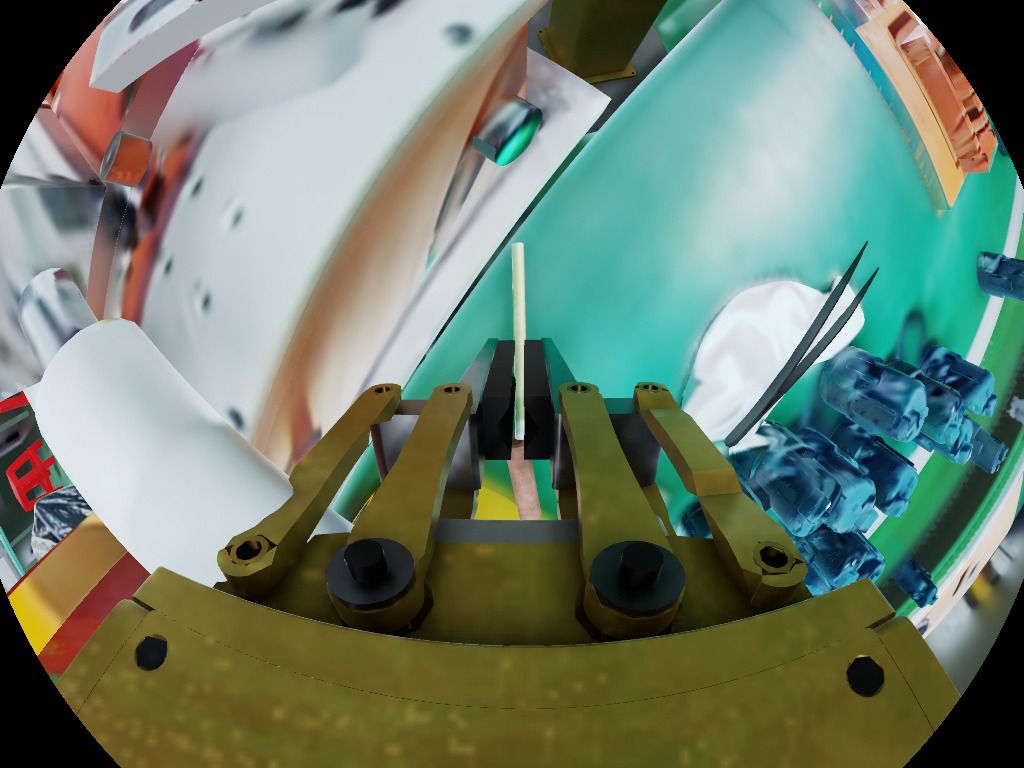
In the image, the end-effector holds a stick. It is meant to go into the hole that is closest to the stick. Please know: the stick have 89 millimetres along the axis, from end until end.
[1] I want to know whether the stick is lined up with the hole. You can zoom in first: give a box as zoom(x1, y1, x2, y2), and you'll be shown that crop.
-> zoom(470, 370, 570, 470)
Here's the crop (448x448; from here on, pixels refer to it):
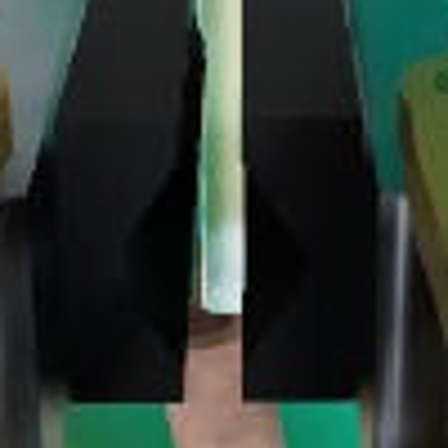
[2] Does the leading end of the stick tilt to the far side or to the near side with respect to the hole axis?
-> Near side
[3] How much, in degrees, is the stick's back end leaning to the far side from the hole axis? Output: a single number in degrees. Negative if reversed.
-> 6
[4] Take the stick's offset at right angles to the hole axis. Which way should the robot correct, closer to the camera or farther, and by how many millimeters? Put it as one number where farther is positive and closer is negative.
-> +2.1 mm
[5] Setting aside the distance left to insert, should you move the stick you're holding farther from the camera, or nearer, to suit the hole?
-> Farther
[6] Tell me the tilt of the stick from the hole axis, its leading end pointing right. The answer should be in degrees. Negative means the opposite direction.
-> -9
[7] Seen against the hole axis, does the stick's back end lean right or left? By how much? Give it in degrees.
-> Right, 9 deg
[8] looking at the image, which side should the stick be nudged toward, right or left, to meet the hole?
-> left
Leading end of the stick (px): (229, 305)
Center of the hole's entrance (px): (205, 322)
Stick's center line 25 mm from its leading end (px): (225, 71)
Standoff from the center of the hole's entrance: 2.6 mm
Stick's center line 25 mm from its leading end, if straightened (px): (187, 83)
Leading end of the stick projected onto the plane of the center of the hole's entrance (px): (233, 326)
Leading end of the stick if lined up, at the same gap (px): (200, 301)
